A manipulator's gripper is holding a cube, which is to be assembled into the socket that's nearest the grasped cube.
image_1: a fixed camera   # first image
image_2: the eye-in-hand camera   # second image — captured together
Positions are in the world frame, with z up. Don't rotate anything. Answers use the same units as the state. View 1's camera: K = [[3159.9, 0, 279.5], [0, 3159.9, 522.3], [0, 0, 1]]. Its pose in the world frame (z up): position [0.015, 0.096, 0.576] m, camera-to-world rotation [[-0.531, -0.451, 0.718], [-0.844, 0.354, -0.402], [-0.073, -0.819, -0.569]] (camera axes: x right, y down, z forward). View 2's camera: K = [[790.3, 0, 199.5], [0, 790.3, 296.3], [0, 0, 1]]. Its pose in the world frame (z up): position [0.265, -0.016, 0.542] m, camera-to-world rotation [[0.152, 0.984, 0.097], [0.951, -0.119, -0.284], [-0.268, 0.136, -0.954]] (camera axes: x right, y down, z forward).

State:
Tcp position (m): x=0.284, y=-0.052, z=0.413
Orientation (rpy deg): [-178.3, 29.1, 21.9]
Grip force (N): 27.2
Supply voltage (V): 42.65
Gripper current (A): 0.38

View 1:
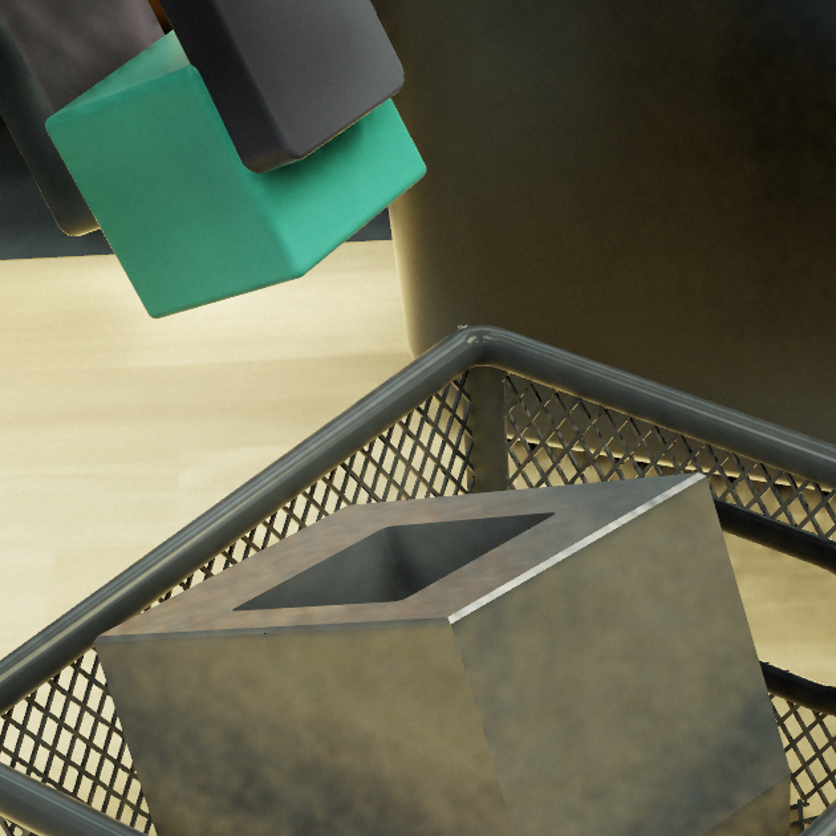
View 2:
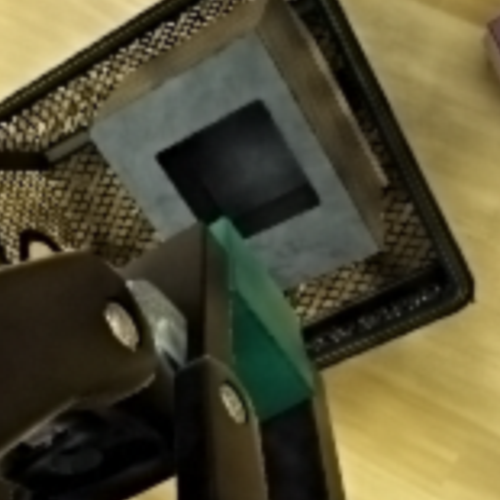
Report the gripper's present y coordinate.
-0.052
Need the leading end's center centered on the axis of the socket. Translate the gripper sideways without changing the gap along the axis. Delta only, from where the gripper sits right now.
x=-0.006, y=0.003, z=0.003
